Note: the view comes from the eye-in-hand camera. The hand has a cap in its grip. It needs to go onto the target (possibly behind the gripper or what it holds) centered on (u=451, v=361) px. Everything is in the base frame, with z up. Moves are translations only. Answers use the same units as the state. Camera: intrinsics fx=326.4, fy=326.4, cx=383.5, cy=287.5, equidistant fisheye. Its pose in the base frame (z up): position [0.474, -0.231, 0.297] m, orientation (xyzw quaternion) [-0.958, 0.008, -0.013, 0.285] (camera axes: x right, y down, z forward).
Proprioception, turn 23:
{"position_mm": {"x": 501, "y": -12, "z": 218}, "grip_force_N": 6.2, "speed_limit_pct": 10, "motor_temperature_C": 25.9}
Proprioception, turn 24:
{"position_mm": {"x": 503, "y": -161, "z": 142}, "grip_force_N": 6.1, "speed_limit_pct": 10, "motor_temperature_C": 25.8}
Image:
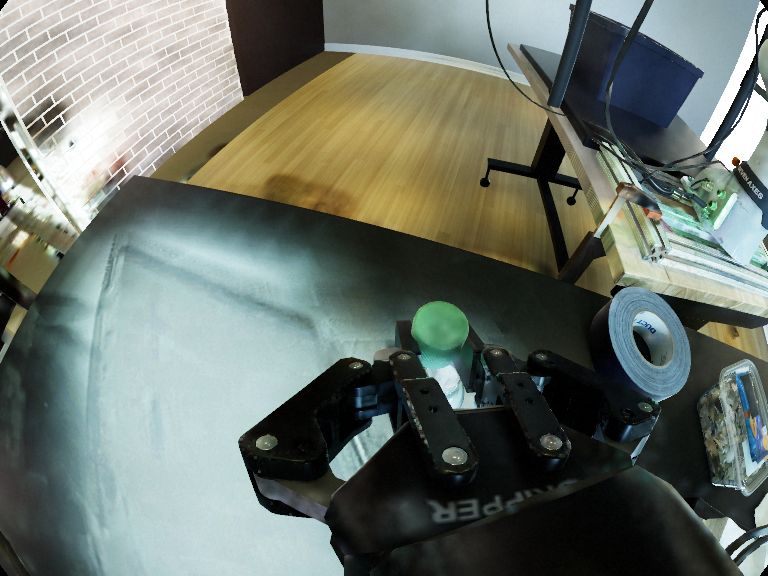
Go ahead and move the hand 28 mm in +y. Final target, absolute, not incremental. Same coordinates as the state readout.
{"x": 503, "y": -133, "z": 142}

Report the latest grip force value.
6.1 N

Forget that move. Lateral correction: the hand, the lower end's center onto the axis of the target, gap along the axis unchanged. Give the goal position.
{"x": 516, "y": -162, "z": 142}
